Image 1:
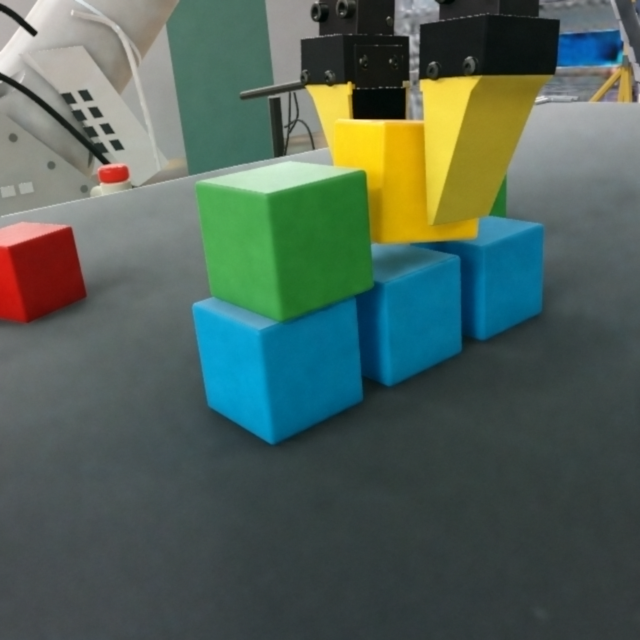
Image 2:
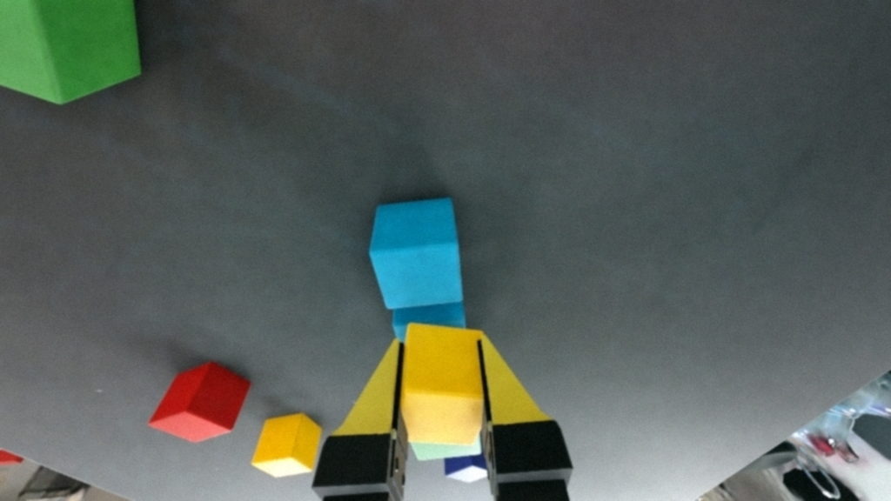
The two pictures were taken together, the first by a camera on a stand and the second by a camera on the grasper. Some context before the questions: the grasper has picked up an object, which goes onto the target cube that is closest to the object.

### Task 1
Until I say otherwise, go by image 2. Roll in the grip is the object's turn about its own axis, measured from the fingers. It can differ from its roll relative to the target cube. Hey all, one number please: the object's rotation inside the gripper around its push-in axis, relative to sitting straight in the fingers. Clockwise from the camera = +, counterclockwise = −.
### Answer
16°
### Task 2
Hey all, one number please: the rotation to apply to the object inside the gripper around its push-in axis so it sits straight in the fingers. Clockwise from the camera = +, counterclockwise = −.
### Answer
-16°
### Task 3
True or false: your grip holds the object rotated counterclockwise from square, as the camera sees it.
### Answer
False
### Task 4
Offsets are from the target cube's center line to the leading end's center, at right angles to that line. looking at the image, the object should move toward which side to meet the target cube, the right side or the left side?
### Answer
the left side
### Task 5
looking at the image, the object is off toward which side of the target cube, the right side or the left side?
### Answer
the right side
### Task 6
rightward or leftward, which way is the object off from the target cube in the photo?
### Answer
rightward
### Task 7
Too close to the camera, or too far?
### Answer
Too close.
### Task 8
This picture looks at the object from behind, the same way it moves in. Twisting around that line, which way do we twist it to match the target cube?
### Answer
Counterclockwise.
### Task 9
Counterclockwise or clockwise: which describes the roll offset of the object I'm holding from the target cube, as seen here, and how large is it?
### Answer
Clockwise, 17°.
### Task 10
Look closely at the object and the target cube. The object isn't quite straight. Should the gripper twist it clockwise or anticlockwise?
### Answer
anticlockwise
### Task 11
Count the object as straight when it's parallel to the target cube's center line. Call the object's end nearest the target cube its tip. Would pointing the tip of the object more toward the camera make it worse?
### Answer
No
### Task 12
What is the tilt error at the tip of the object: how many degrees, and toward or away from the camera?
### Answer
8° away from the camera
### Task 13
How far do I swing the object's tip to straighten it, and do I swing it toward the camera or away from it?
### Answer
8°, toward the camera
